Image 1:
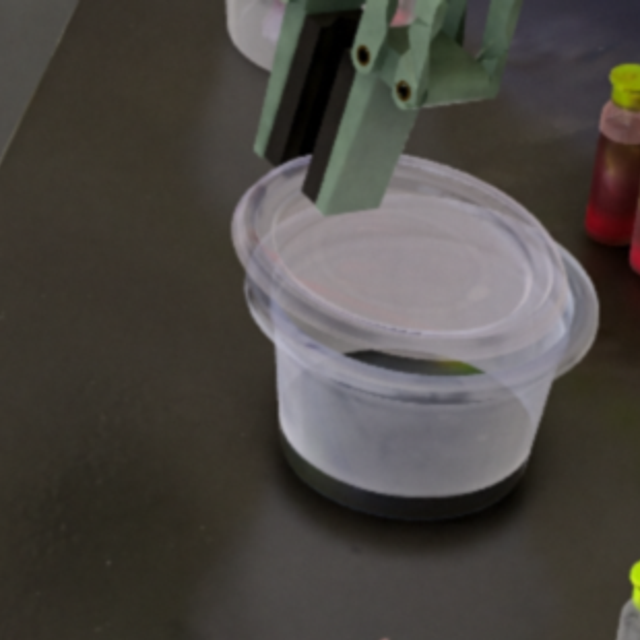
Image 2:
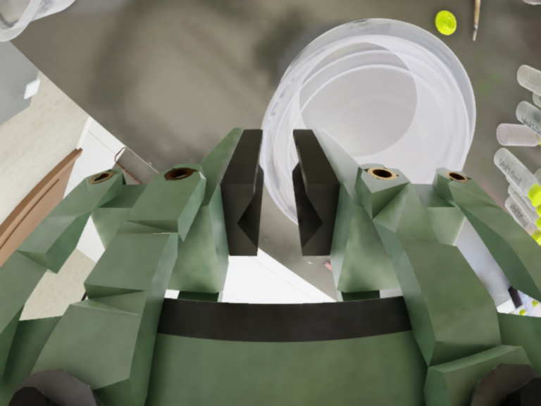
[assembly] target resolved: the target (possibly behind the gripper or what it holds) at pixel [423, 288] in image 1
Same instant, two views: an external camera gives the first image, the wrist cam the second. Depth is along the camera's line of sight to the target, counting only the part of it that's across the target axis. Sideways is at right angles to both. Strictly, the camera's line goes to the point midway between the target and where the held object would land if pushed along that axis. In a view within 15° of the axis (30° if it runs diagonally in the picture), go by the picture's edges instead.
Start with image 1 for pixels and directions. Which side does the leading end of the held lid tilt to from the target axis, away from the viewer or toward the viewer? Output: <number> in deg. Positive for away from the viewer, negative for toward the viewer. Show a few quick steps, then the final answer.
Leading end at (400, 259)
10 mm back along its center line: (407, 232)
If it were straight, that would be at (404, 231)
The difference has a component of 0.2 px toward the viewer
At about 1.84 px/mm, that's 0.2 / 1.84 = 0.1 mm
Its rear end leans asin(0.1 / 10) = 1° that way, so its leading end points away from the viewer
Answer: 1

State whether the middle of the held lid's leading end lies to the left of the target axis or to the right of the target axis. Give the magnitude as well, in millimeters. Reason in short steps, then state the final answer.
Leading end at (400, 259), target at (423, 288)
Gap along the axis ≈ 8.4 mm
Pushed straight on, it lands at (397, 283)
Its miss has a component of 26.3 px to the left
Scale that way ≈ 3.4 px/mm
Offset = 26.3 / 3.4 = 7.7 mm
Answer: 7.7 mm left
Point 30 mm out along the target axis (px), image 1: (434, 202)
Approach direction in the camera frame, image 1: [-0.14, 0.80, 0.58]
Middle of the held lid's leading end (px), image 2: (375, 153)
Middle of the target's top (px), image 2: (384, 135)
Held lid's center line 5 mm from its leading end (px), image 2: (379, 158)
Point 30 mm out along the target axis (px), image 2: (407, 170)
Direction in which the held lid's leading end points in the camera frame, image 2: [0.00, -0.58, 0.82]
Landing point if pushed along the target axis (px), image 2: (370, 144)

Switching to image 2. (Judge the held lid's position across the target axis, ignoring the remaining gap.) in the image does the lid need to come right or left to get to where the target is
right

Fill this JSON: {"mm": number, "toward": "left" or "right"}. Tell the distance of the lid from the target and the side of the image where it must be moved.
{"mm": 7.8, "toward": "right"}
